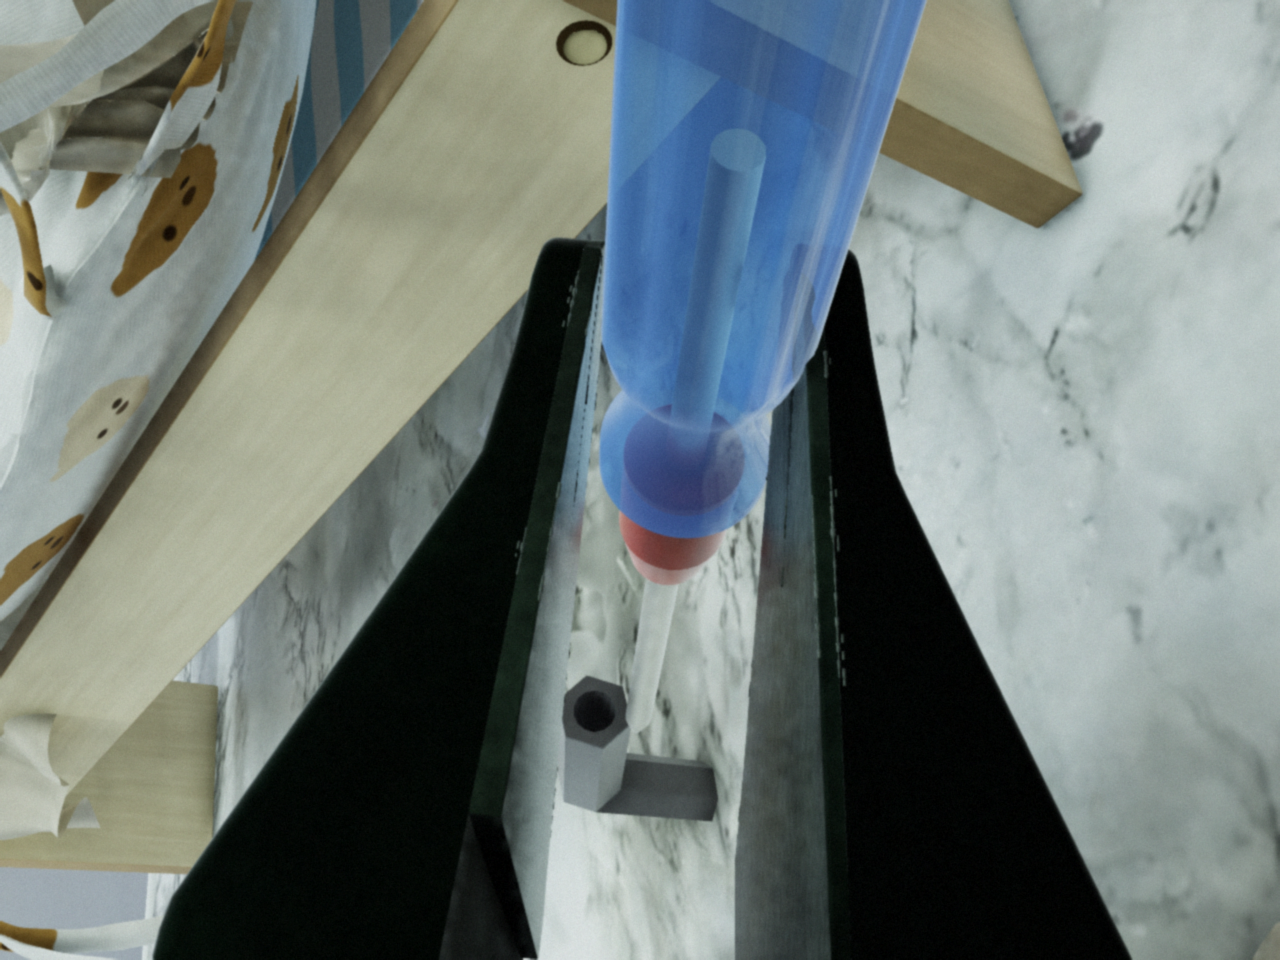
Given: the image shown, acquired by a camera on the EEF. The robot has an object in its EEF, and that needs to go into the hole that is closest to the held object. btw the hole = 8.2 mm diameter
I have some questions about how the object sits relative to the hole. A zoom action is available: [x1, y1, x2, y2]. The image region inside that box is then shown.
[530, 620, 720, 810]
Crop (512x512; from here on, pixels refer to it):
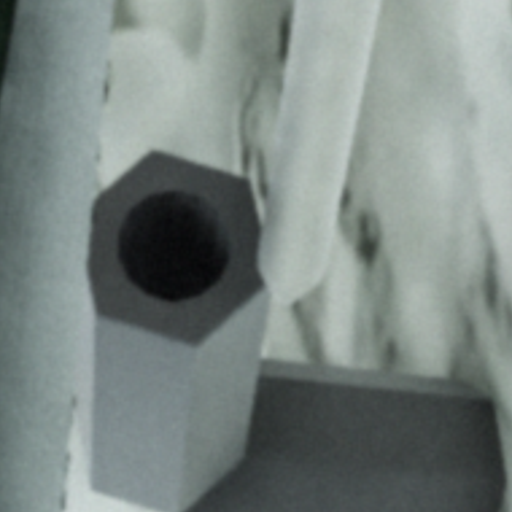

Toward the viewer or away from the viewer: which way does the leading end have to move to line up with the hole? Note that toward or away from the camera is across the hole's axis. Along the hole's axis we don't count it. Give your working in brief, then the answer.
Leading end at x=285, y=295, hole at x=174, y=245
Gap along the axis ≈ 2.2 mm
Pushed straight in, it lands at x=284, y=305
Its miss has a component of 44.4 px toward the viewer
Scale that way ≈ 13.57 px/mm
Offset = 44.4 / 13.57 = 3.3 mm
Final answer: Away

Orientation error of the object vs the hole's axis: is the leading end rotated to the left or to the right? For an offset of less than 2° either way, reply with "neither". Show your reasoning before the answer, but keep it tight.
Leading end at x=285, y=295
30 mm back along its center line: x=310, y=156
If it were straight, that would be at x=311, y=155
The difference has a component of 0.9 px to the left
At about 15.8 px/mm, that's 0.9 / 15.8 = 0.1 mm
Its tail end leans asin(0.1 / 30) = 0° that way
Final answer: neither
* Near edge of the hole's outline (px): x=166, y=300
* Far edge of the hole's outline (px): x=181, y=190
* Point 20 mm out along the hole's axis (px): x=181, y=152
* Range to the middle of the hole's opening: 25.9 cm
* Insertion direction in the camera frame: [-0.06, 0.46, 0.88]
